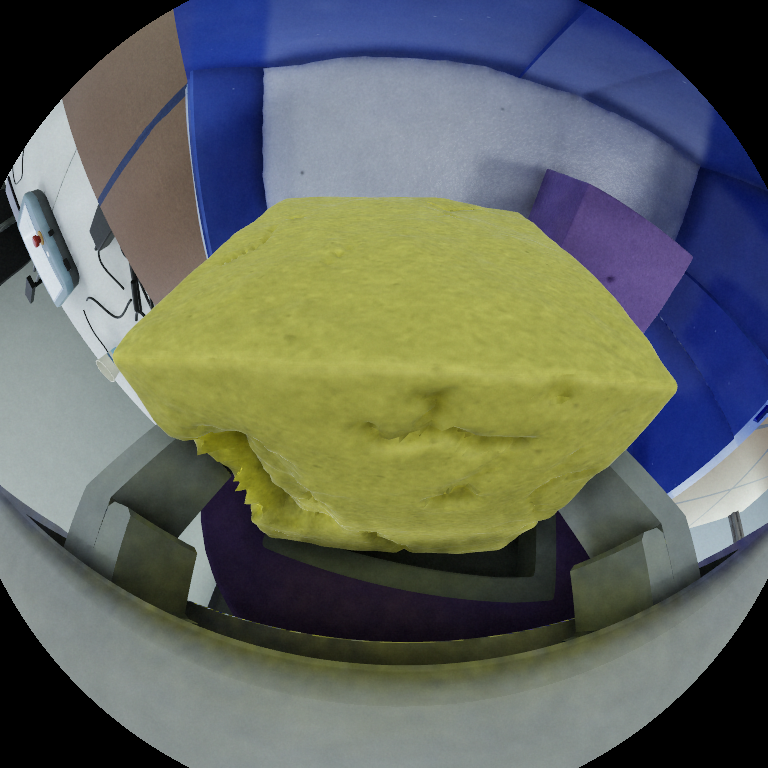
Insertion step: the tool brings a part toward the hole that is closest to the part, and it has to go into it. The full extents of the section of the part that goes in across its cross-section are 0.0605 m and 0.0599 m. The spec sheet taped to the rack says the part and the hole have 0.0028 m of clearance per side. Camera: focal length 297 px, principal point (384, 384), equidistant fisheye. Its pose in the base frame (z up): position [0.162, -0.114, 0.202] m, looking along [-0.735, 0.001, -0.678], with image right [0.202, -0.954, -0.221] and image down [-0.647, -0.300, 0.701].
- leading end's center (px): (389, 452)
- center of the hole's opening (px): (433, 456)
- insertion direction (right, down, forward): [-0.02, 0.69, 0.72]
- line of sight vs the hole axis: 31 degrees
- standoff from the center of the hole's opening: 0.0014 m
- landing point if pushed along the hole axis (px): (389, 454)
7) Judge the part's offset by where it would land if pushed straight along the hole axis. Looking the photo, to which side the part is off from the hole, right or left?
Left
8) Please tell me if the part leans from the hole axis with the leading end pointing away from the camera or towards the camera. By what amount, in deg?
0 degrees
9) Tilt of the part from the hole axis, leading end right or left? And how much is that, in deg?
0 degrees
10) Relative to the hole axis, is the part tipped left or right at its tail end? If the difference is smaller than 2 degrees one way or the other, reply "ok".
ok
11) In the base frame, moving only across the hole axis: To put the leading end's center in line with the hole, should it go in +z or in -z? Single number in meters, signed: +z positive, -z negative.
-0.0020
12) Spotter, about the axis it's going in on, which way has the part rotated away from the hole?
Counterclockwise
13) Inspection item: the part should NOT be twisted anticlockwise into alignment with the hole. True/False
True
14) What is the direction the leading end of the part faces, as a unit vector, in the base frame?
[-0.98, -0.18, 0.00]
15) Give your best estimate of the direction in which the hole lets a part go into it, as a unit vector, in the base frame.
[-0.98, -0.19, 0.00]
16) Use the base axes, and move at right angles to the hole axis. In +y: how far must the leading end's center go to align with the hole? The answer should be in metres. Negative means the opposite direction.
-0.0127
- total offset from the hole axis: 0.0131 m
